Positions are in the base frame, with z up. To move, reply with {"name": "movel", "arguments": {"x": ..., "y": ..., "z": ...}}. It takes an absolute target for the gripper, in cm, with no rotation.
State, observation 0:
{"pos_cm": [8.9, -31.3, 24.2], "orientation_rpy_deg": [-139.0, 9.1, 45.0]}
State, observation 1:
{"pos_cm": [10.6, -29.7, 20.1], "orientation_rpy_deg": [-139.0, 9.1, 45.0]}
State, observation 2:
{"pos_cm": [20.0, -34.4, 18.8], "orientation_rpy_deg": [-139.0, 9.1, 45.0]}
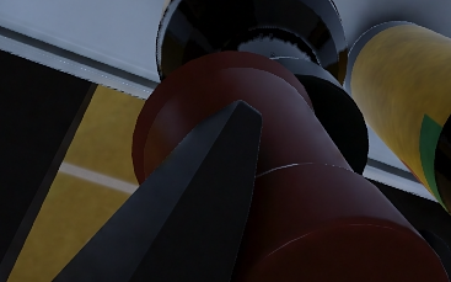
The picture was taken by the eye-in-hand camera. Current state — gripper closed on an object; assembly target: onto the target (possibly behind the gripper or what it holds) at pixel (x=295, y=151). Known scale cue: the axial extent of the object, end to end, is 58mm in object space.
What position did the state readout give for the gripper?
[20.0, -34.4, 18.8]
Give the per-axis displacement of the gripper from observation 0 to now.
[11.1, -3.1, -5.4]
